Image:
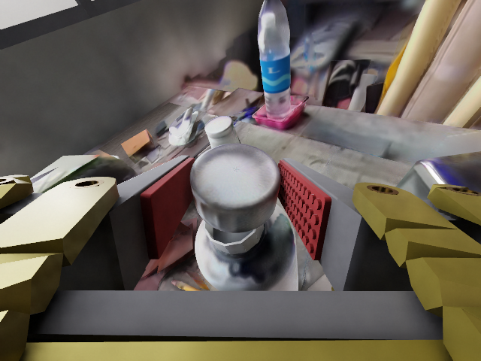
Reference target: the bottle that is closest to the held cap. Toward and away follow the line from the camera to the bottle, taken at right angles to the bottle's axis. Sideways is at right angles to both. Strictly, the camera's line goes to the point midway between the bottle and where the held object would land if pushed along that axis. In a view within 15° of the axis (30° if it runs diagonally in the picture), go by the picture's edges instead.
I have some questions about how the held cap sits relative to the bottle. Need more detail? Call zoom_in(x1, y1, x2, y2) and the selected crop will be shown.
zoom_in(180, 140, 330, 290)
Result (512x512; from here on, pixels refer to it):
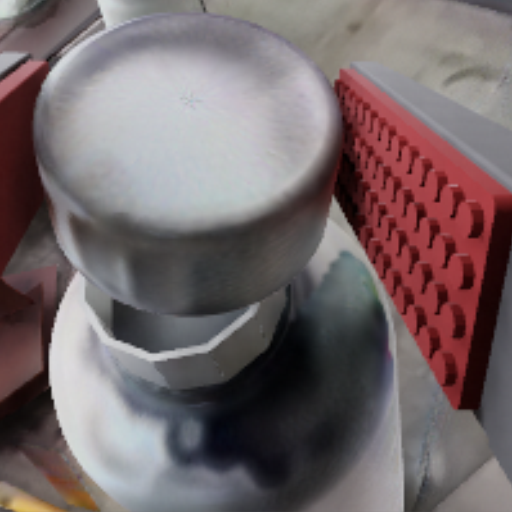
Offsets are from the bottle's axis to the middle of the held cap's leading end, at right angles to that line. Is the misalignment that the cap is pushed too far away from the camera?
No
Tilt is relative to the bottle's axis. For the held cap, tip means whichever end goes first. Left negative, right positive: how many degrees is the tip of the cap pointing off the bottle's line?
-13.9°
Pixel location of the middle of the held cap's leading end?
[190, 189]
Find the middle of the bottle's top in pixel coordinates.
[173, 260]
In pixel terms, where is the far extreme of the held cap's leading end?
[146, 98]
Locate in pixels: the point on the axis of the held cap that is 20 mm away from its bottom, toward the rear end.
[192, 112]
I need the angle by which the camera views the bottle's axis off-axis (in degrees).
33.5°
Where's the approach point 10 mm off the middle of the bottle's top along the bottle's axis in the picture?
[159, 235]
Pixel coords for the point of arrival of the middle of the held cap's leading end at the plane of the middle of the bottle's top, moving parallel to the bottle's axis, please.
[218, 256]
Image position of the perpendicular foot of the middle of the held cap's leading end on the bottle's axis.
[138, 195]
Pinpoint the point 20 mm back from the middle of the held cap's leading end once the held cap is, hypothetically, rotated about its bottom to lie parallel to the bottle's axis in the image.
[158, 114]
